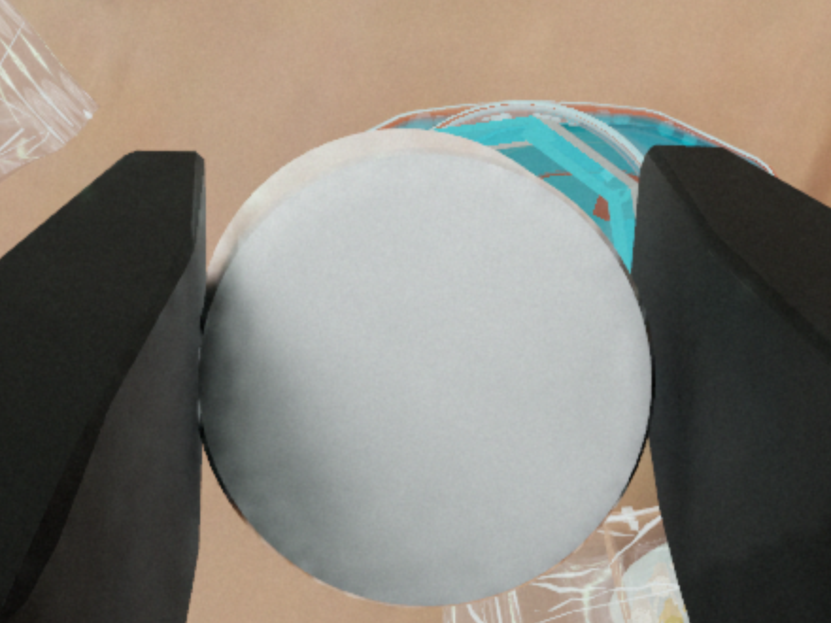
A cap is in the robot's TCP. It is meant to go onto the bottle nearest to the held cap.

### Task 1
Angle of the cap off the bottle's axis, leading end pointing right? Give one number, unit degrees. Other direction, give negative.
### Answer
-12

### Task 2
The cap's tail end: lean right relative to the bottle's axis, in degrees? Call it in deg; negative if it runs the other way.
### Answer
12

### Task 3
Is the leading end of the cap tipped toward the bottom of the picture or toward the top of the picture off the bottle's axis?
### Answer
up

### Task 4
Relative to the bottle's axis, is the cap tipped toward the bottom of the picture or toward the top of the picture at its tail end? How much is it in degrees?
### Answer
2° down

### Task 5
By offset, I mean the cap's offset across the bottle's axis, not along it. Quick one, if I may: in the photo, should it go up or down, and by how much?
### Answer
Up, 3.6 mm

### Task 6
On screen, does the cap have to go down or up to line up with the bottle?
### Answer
Up
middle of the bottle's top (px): [495, 265]
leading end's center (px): [402, 333]
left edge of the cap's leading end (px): [197, 334]
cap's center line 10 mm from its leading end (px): [413, 357]
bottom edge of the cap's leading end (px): [402, 537]
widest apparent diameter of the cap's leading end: 410 px
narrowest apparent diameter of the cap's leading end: 405 px
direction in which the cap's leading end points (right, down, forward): [0.02, -0.01, 1.00]
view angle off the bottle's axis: 7°

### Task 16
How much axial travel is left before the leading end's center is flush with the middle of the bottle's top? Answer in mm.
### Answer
Hard to tell when looking along the axis: roughly 1 to 14 mm. A side view would help.
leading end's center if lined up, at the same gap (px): [484, 270]
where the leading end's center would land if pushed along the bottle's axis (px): [416, 325]
